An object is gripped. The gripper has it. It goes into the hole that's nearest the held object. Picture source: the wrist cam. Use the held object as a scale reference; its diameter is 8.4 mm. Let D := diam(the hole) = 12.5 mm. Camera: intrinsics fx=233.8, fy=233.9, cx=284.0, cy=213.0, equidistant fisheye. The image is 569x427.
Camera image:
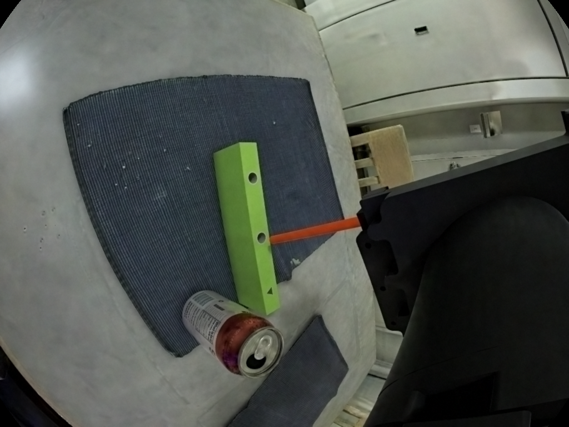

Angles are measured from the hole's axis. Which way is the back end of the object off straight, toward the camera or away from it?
Toward the camera, by 4°.
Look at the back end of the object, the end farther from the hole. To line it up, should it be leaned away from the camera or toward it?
Away
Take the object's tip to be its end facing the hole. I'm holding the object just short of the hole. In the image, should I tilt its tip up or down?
Up
